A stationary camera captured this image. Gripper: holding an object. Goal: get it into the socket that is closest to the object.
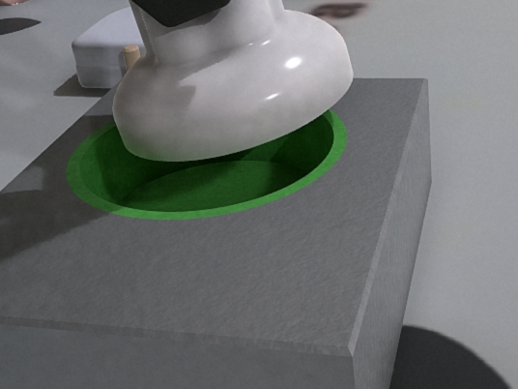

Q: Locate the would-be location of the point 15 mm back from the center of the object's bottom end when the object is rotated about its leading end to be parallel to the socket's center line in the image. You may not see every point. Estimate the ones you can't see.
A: [228, 36]
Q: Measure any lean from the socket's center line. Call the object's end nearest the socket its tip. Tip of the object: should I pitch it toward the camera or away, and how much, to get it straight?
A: Away, 2°
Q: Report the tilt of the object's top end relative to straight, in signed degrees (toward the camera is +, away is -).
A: -2°
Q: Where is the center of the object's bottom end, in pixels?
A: [238, 103]
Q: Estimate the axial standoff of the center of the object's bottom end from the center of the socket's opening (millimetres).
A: 4.9 mm
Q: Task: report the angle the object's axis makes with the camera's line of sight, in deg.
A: 69°
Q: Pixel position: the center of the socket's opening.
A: [207, 145]
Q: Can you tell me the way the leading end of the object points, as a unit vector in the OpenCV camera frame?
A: [0.26, 0.89, 0.38]
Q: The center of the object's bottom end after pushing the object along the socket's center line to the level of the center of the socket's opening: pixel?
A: [240, 124]
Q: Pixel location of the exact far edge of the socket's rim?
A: [202, 97]
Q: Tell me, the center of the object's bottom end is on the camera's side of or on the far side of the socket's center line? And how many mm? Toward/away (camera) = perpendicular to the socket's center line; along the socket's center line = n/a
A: Far side, 7.6 mm
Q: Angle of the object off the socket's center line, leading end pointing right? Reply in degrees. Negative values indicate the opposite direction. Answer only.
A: 9
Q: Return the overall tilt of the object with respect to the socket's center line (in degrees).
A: 10°
